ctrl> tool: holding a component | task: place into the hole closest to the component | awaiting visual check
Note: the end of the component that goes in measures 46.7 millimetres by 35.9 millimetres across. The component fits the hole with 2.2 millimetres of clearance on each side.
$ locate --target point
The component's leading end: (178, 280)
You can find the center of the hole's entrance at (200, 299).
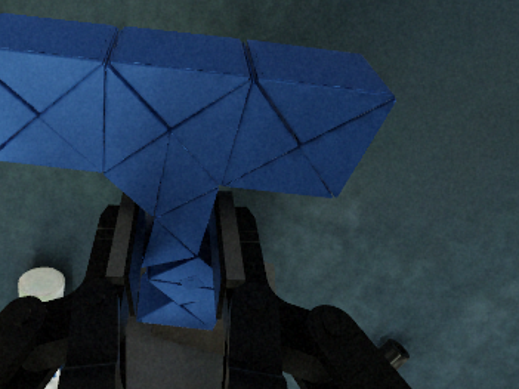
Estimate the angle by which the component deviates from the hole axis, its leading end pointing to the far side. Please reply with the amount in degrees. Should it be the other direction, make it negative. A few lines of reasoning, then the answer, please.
Leading end at (178, 280)
50 mm back along its center line: (194, 208)
If it were straight, that would be at (198, 201)
The difference has a component of 8.0 px to the near side
At about 1.64 px/mm, that's 8.0 / 1.64 = 4.9 mm
Its rear end leans asin(4.9 / 50) = 6° that way, so its leading end points to the far side
=> 6

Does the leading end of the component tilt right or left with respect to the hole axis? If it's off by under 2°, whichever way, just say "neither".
neither

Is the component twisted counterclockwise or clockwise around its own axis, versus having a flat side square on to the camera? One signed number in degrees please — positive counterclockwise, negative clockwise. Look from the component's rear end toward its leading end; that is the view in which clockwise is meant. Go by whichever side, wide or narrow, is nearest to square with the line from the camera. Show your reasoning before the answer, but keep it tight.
Across its leading end, its midline runs from (144, 277) to (212, 284)
Square to the camera, that would run from (145, 272) to (211, 289)
So it's rolled about 10° counterclockwise
=> 10

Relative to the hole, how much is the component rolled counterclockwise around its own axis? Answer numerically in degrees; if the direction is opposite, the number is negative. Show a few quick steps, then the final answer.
Across its leading end, its midline runs from (144, 277) to (212, 284)
Matched to the hole, that would run from (145, 273) to (212, 288)
So it's rolled about 8° counterclockwise
=> 8
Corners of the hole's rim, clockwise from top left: (169, 252), (241, 269), (240, 359), (150, 336)
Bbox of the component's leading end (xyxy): [139, 238, 214, 332]
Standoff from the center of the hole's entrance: 12.1 mm
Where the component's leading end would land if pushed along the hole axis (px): (174, 296)
